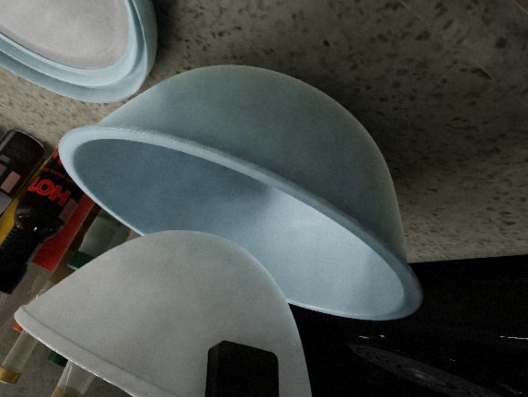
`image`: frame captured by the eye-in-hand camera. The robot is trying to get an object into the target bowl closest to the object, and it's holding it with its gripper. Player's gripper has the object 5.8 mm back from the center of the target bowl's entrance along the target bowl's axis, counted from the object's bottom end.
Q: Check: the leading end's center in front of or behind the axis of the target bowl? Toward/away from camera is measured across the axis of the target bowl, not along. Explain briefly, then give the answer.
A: Leading end at (225, 246), target bowl at (225, 242)
Gap along the axis ≈ 5.8 mm
Pushed straight in, it lands at (229, 235)
Its miss has a component of 7.8 px toward the viewer
Scale that way ≈ 0.53 px/mm
Offset = 7.8 / 0.53 = 14.7 mm
So: In front
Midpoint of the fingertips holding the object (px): (235, 354)
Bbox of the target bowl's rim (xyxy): [73, 139, 402, 311]
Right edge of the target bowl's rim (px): (378, 311)
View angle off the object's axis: 76°
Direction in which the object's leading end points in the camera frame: [0.39, -0.83, 0.40]
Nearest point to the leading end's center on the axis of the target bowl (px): (221, 252)
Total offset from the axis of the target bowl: 14.7 mm
